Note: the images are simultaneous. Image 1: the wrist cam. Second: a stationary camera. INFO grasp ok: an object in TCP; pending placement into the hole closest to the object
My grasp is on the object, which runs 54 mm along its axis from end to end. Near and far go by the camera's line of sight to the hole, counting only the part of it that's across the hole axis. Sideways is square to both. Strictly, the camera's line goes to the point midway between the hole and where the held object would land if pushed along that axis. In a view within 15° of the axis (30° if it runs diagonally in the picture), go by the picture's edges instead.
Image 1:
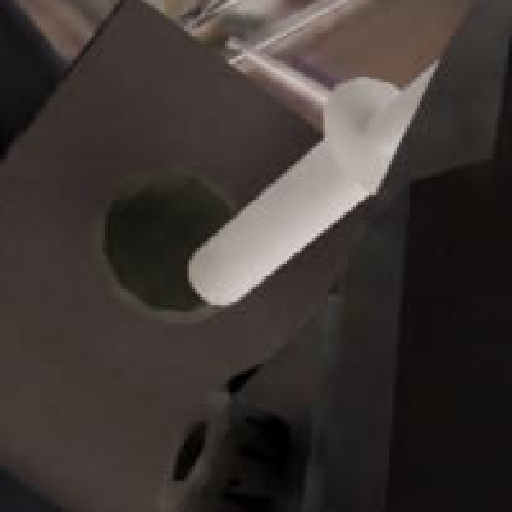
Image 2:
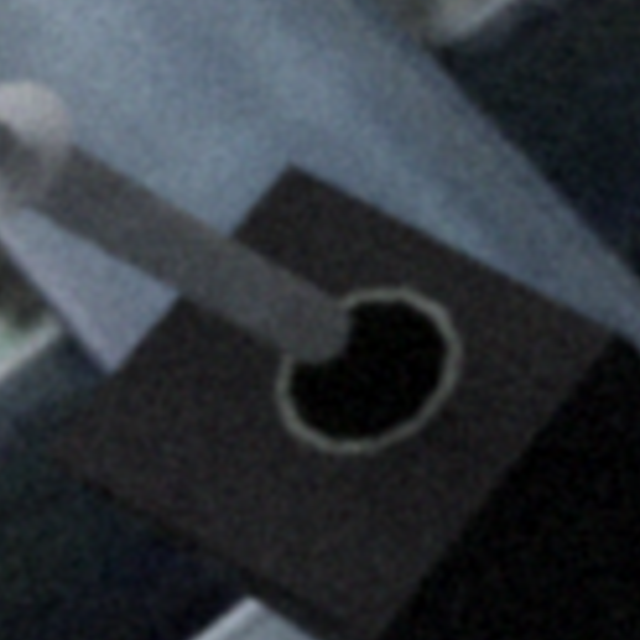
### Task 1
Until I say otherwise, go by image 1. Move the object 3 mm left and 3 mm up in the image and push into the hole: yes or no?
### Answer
No. Tilt the object's back end 6° left and 7° down in the image, pivoting on its leading end. Then make that move, and push it straight in.
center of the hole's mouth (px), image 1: (173, 241)
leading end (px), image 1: (216, 275)
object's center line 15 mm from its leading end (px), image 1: (313, 193)
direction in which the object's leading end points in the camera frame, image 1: [-0.51, 0.48, 0.71]
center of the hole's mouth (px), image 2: (368, 369)
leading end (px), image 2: (320, 331)
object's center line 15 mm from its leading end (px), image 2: (136, 225)
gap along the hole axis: 1 mm
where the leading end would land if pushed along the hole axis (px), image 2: (328, 338)
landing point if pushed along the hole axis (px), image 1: (212, 279)
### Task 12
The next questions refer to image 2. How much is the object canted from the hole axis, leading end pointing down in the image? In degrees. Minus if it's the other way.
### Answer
-9
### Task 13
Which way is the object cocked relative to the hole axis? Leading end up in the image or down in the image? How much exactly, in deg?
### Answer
9° up
